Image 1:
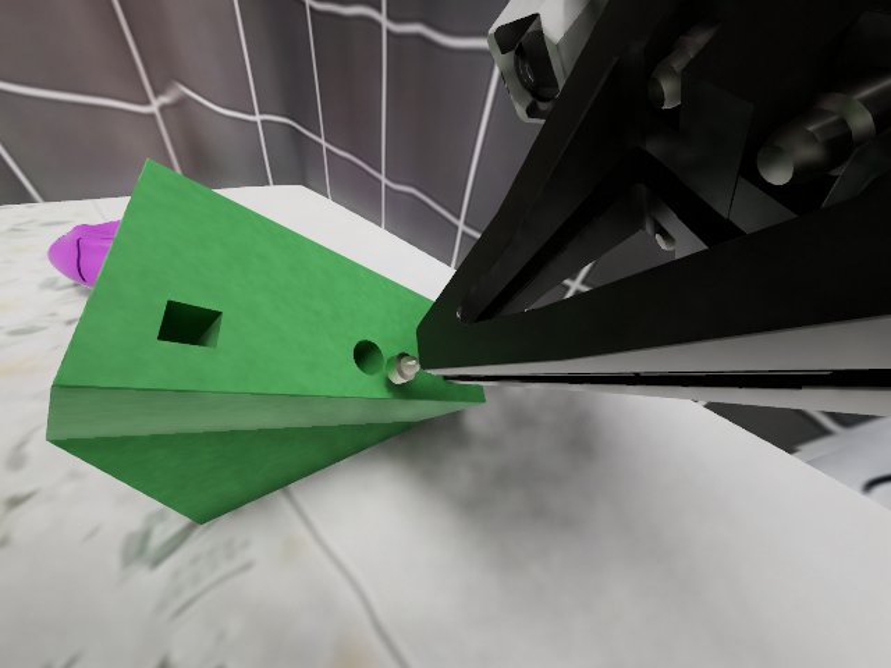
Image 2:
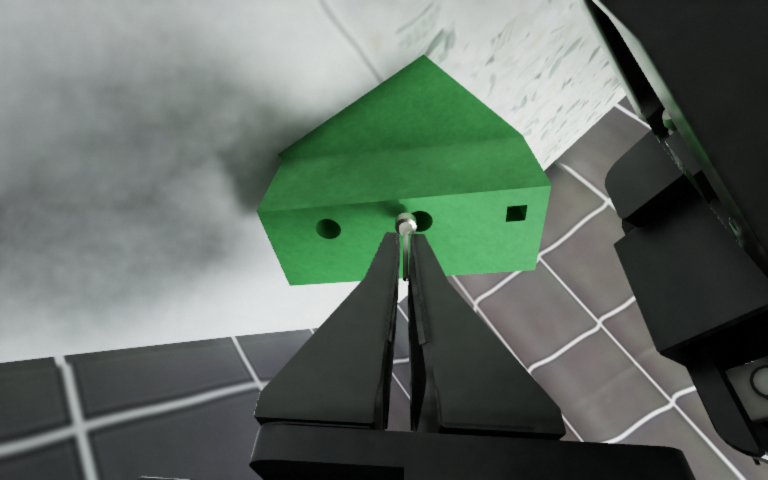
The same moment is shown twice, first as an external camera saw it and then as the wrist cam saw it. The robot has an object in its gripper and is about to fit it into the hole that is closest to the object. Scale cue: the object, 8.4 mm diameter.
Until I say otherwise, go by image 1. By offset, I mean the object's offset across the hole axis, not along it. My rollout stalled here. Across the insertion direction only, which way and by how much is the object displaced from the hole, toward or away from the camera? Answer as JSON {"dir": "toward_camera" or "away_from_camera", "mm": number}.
{"dir": "away_from_camera", "mm": 3}
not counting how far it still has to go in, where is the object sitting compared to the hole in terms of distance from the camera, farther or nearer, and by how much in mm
farther, 3 mm
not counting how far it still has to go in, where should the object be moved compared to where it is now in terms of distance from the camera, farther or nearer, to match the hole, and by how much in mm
nearer, 3 mm
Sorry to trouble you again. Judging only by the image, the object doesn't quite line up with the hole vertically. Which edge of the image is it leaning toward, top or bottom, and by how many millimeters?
Bottom, 7 mm
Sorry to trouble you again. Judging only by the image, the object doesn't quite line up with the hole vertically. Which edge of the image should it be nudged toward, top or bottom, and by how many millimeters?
Top, 7 mm
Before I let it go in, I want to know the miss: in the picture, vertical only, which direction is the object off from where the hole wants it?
Down
